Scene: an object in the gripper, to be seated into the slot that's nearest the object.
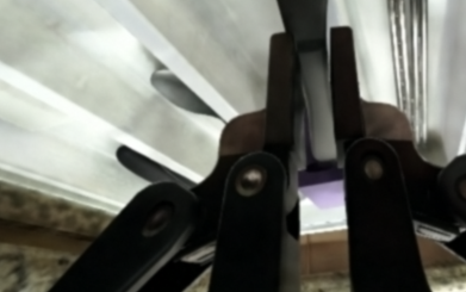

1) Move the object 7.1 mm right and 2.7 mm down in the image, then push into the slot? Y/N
No. That move goes the wrong way. Swing the object's back end 11 deg left and 3 deg up in the image, pivoting on its leading end. Move the object 7.1 mm left and 2.7 mm down in the image. Then push it straight in.
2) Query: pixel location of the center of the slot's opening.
(320, 166)
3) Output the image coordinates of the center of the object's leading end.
(330, 160)
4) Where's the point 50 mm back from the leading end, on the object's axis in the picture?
(325, 126)
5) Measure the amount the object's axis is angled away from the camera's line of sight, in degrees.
18 deg
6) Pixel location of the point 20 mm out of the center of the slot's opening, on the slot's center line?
(311, 154)
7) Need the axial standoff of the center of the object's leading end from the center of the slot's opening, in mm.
1.4 mm
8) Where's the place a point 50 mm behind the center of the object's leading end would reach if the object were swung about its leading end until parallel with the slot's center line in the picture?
(306, 123)
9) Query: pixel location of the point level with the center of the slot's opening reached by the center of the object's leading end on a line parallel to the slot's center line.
(331, 160)
